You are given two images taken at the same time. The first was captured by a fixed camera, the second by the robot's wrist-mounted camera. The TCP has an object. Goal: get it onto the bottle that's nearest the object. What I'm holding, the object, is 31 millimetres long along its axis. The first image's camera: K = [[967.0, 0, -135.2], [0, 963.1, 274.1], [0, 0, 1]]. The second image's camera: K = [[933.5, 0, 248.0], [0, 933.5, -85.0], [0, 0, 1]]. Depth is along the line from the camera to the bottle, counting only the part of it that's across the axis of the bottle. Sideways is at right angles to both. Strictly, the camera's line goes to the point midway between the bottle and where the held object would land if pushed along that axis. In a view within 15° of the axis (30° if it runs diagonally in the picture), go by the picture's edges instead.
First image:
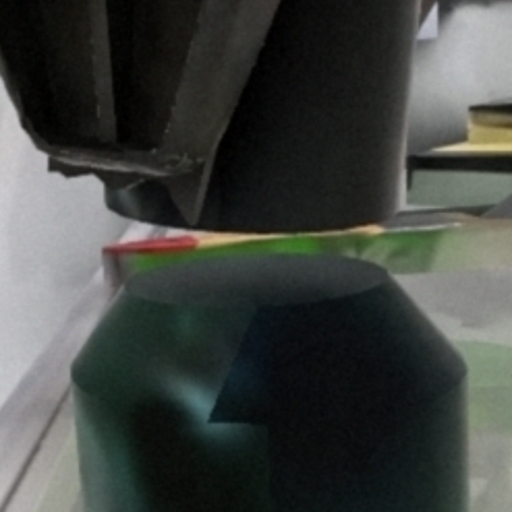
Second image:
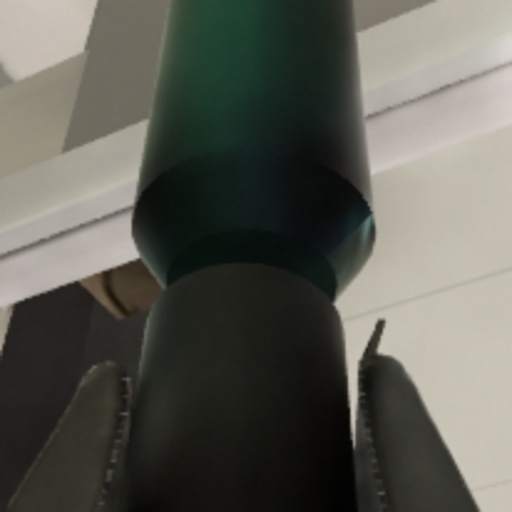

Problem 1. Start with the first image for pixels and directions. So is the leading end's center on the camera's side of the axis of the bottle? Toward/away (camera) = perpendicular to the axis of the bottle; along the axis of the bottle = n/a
no
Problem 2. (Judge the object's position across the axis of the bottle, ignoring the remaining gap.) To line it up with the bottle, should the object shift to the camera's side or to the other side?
the camera's side
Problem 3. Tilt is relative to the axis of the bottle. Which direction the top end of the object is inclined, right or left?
It is inclined to the right.
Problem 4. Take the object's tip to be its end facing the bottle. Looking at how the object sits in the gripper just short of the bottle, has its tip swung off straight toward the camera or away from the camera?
Its tip has swung 4° away from the camera.
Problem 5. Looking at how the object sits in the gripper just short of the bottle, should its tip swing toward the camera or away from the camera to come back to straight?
Its tip should swing 4° toward the camera.
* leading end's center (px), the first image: (244, 202)
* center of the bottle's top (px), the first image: (250, 276)
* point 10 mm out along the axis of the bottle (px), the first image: (243, 148)
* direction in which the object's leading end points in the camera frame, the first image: [0.05, 0.96, 0.28]
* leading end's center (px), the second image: (244, 335)
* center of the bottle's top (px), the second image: (251, 285)
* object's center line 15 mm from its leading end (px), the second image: (239, 473)
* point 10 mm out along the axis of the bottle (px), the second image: (247, 371)
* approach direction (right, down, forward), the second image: [0.03, -0.54, 0.84]
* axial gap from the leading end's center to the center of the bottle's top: 5.8 mm
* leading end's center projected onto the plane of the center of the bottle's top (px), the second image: (246, 288)
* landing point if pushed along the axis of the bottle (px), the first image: (247, 275)
